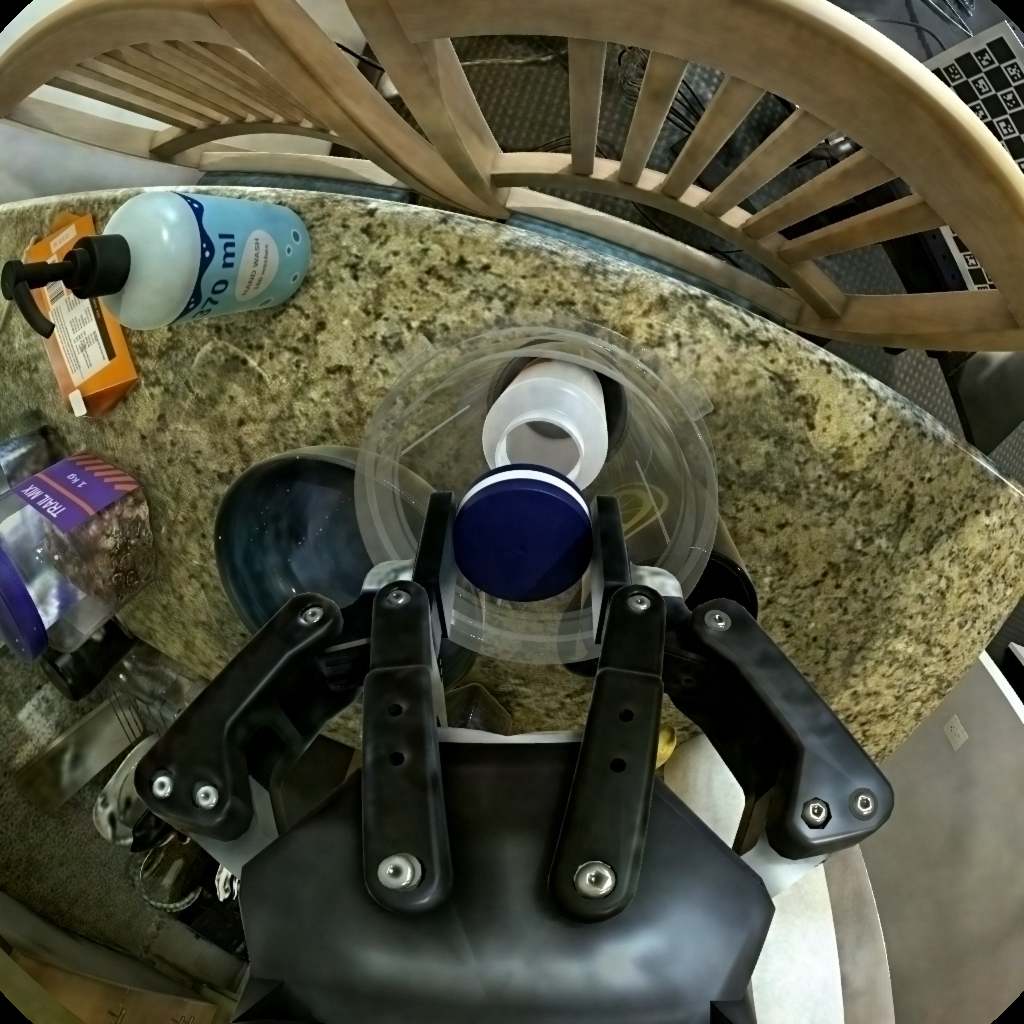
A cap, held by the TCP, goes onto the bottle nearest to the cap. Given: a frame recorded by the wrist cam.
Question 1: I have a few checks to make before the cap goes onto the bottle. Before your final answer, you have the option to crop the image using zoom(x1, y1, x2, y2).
zoom(390, 370, 650, 630)
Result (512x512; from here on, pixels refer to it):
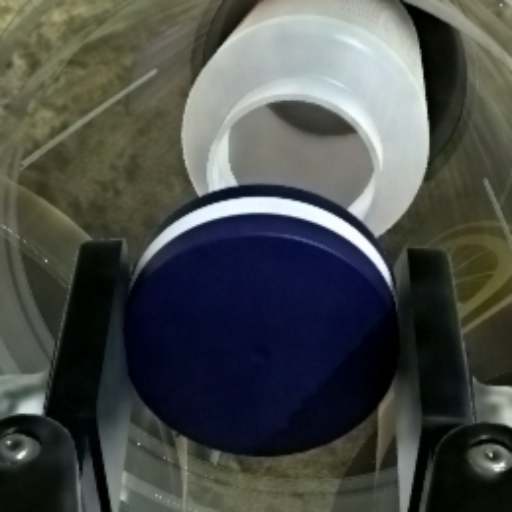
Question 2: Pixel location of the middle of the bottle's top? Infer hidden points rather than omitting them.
[293, 178]
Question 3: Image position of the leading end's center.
[262, 302]
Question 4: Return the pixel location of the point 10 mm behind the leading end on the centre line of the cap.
[260, 341]
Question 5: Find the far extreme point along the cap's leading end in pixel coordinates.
[231, 402]
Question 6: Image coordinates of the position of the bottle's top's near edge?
[317, 96]
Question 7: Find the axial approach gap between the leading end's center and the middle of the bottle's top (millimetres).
34
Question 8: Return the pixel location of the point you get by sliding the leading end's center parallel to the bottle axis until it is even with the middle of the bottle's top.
[287, 216]
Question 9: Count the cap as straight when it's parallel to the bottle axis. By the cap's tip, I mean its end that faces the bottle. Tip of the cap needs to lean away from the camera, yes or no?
Yes
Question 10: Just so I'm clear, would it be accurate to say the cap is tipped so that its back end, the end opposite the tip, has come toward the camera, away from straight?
No
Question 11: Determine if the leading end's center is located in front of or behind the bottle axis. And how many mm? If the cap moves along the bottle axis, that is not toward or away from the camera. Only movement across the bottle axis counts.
7 mm behind
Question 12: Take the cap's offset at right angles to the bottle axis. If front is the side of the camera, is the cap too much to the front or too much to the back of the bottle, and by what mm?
Too much to the back, 7 mm.
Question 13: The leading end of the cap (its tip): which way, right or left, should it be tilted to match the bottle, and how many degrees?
Right, 7°
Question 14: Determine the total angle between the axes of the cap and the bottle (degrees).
8
